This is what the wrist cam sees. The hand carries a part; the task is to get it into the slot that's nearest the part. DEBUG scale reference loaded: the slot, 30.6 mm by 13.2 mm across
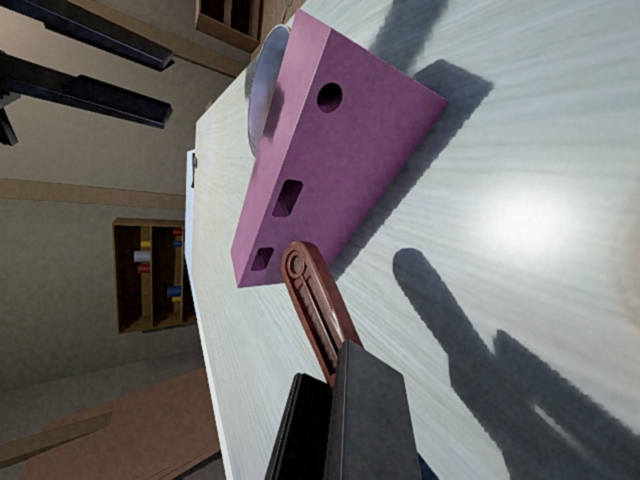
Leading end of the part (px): (292, 246)
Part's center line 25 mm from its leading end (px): (308, 280)
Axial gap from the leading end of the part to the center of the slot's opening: 27.2 mm
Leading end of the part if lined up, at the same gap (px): (300, 230)
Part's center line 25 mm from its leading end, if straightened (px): (306, 280)
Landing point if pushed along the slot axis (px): (281, 216)

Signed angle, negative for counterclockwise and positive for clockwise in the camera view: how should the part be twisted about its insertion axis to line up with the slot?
-12.4°

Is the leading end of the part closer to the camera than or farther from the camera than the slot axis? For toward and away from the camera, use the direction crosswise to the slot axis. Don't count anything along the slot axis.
Farther

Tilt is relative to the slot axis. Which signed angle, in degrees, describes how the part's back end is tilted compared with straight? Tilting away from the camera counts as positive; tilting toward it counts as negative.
+2.2°

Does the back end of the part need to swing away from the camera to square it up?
No

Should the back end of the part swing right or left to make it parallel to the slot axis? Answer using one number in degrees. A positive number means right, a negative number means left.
-1.7

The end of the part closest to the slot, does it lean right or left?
It leans left.
